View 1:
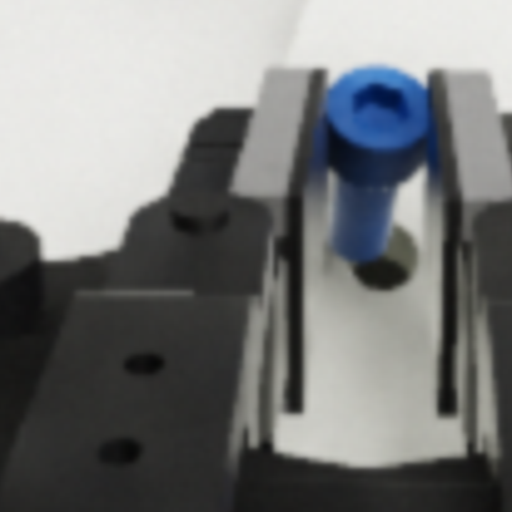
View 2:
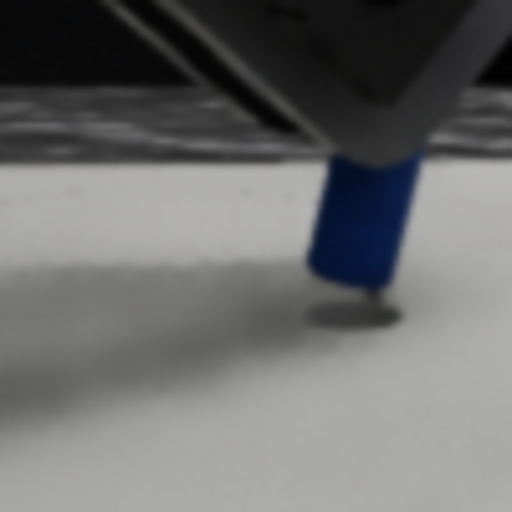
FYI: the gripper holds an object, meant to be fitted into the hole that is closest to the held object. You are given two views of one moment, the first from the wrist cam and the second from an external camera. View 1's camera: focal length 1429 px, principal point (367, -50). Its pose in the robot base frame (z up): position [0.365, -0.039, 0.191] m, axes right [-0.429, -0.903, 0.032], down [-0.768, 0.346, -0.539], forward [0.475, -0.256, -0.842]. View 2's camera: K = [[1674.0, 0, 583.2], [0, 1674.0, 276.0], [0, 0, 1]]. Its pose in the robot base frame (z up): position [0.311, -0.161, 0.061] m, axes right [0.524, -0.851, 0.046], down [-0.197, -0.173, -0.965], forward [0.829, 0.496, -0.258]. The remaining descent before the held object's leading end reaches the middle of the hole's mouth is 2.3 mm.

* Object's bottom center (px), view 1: (357, 238)
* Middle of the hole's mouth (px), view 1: (382, 255)
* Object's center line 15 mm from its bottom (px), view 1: (369, 167)
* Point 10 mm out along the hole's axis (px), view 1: (386, 225)
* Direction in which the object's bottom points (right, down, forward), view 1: [-0.10, 0.70, 0.71]
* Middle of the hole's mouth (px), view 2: (350, 313)
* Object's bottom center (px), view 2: (348, 277)
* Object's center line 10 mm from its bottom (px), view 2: (374, 167)
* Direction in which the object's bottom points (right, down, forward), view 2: [-0.26, 0.95, 0.19]
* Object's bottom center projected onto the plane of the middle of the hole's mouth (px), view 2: (347, 302)
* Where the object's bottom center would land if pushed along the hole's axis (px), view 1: (356, 244)
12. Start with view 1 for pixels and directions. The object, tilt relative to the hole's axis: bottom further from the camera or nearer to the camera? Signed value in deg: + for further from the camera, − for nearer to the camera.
-12
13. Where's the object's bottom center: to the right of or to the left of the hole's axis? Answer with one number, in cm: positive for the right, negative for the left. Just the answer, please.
-0.3
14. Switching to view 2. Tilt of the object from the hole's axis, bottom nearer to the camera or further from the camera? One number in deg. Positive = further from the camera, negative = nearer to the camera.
-2
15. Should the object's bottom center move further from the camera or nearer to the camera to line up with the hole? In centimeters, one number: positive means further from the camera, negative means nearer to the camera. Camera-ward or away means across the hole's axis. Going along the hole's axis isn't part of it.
-0.4
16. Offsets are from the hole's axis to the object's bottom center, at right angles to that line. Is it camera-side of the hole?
No.
